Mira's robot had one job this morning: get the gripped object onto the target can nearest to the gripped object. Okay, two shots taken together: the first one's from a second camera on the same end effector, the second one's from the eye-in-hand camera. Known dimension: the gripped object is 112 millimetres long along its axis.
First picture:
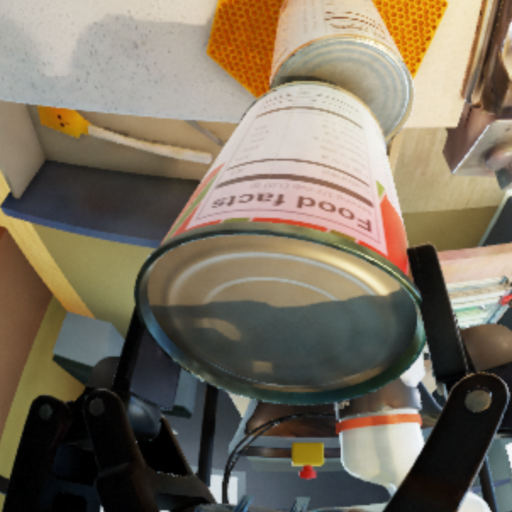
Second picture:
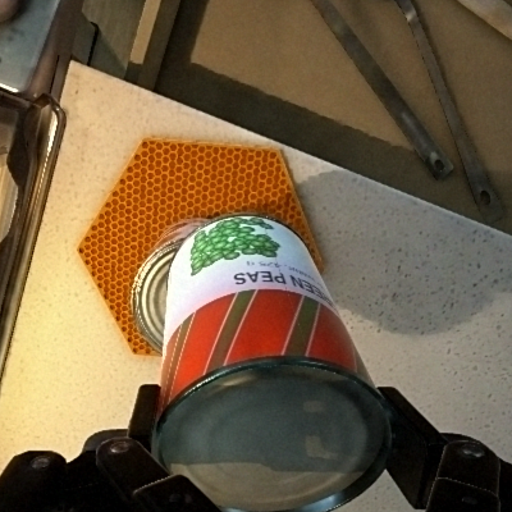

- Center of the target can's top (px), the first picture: (342, 104)
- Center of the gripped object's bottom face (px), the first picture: (309, 153)
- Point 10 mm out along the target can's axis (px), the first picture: (344, 116)
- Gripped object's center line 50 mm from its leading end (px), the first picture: (299, 210)
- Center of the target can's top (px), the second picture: (197, 304)
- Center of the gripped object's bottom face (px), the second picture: (239, 283)
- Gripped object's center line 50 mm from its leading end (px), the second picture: (250, 340)
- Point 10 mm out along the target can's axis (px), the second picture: (197, 309)
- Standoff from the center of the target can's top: 12.9 mm
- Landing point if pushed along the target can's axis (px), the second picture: (237, 277)
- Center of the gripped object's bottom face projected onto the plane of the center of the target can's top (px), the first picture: (308, 137)
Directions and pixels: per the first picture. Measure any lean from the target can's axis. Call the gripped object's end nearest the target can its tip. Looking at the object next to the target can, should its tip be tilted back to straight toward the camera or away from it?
Its tip should be tilted back toward the camera.
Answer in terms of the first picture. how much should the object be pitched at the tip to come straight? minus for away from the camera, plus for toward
+15°
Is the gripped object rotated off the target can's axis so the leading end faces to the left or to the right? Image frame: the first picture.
Right
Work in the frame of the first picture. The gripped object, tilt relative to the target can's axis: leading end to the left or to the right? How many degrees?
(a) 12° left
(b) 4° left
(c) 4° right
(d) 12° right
c
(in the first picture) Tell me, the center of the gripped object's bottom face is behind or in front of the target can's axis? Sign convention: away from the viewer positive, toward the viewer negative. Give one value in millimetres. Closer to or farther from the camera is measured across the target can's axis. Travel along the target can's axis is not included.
+18.9
